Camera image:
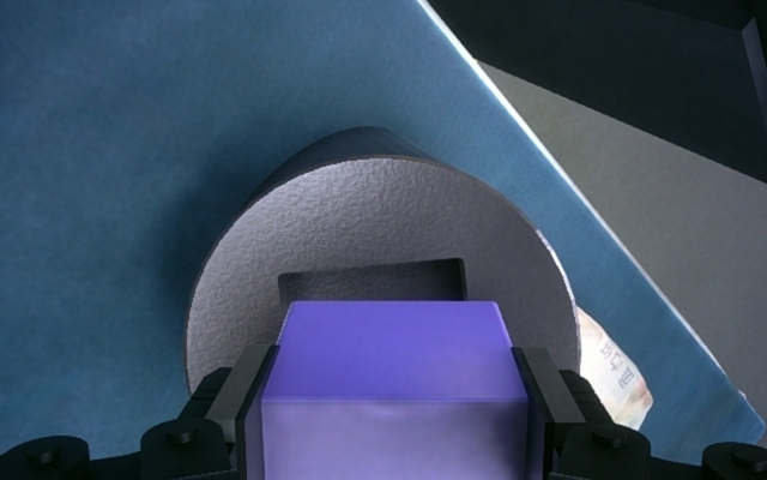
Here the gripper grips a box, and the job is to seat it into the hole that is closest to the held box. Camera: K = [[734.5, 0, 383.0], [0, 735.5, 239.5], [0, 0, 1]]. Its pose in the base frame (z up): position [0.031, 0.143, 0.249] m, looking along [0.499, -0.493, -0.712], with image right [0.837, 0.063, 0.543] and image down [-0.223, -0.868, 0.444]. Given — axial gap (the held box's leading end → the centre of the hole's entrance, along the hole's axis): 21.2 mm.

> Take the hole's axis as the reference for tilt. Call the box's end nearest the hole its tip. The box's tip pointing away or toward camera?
toward
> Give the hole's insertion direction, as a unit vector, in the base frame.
[0.54, -0.39, -0.75]
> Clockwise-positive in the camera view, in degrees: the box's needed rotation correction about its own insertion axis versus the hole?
-5°
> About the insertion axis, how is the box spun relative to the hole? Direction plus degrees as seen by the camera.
CW 5°
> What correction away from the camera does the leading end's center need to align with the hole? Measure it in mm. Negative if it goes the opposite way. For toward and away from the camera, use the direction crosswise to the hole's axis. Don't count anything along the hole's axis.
-3.3
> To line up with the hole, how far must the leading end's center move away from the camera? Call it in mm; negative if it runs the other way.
-3.3
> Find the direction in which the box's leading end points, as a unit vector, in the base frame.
[0.55, -0.23, -0.80]
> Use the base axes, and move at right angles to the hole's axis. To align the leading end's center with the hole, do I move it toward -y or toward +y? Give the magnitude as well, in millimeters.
2.9 mm +y
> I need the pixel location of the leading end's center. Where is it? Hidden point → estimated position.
[396, 391]
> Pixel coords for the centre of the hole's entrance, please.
[381, 355]
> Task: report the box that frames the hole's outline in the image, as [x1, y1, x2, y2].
[276, 255, 482, 452]
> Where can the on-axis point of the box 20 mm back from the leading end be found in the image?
[396, 433]
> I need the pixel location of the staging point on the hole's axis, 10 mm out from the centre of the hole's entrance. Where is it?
[380, 365]
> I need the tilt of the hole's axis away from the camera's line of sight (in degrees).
16
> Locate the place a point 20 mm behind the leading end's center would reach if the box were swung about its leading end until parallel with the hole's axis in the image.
[396, 419]
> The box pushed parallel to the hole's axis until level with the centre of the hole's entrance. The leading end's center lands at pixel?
[396, 367]
